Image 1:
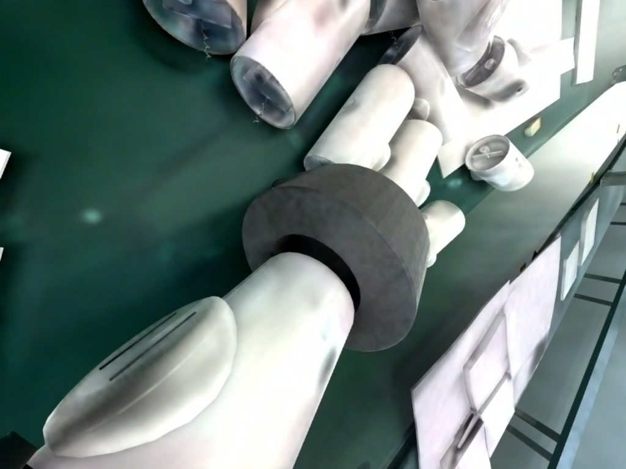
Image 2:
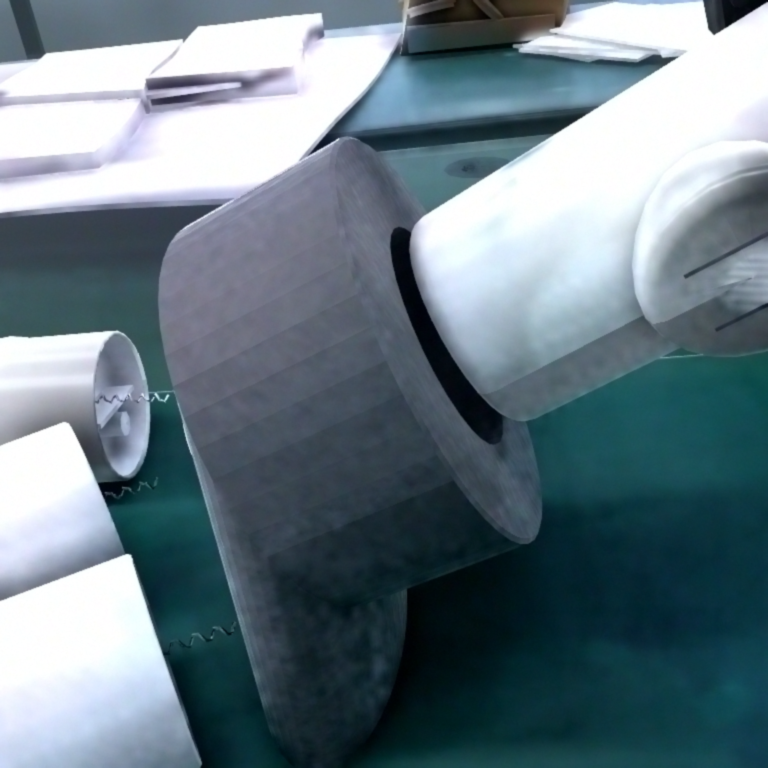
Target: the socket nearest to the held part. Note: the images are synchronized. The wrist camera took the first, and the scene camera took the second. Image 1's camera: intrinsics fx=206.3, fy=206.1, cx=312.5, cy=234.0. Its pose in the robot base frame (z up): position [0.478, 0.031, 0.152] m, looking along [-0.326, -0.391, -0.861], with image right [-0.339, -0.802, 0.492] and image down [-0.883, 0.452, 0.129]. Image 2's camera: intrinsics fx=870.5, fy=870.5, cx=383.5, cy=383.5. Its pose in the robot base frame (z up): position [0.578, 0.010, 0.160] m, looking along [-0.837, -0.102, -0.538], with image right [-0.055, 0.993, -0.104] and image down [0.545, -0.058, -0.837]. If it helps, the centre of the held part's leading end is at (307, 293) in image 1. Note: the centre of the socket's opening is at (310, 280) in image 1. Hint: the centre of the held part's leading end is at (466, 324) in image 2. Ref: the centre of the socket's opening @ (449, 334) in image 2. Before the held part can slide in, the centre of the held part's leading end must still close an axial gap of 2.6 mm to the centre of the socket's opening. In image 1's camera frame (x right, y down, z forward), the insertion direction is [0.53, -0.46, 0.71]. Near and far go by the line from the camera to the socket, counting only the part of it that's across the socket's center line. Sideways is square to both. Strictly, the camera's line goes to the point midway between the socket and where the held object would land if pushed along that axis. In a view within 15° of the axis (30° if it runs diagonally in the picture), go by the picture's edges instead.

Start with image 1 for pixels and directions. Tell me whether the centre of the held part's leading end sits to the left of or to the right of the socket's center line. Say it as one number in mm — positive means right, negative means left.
2.6
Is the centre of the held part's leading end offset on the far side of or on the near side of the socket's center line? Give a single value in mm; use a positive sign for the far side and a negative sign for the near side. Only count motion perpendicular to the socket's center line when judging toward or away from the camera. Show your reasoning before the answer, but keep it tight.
Image 1: leading end at (307, 293), socket at (310, 280)
Image 2: leading end at (466, 324), socket at (449, 334)
Let g be the gap along the axis, d the offset away from image 1's camera, and s the offset to the right in image 1
s ≈ 2.6 mm
In image 1 it looks 5.1 mm out along the axis: 0.81 g + 0.59 d - 0.01 s = 5.1
In image 2 it looks 3.9 mm out along the axis: 0.97 g + 0.21 d + 0.09 s = 3.9
Solving: g = 2.7 mm, d = 5.0 mm
So: 5.0
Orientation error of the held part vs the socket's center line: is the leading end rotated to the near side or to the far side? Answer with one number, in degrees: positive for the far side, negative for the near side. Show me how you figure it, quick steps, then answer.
If it were straight, the held part would be seen about 57° from end-on
It's seen about 52° from end-on
Its back end leans 57 - 52 = 5° to the near side, so its leading end points to the far side
So: 5
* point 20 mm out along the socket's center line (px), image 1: (281, 314)
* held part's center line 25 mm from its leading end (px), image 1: (272, 340)
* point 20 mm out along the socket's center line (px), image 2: (545, 289)
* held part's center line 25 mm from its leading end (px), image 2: (580, 261)
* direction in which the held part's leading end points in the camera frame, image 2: [-0.81, 0.44, 0.38]
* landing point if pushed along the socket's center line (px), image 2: (455, 330)
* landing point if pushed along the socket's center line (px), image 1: (310, 289)
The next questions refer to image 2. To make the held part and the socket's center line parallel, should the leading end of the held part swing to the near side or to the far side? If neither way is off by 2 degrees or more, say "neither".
near side
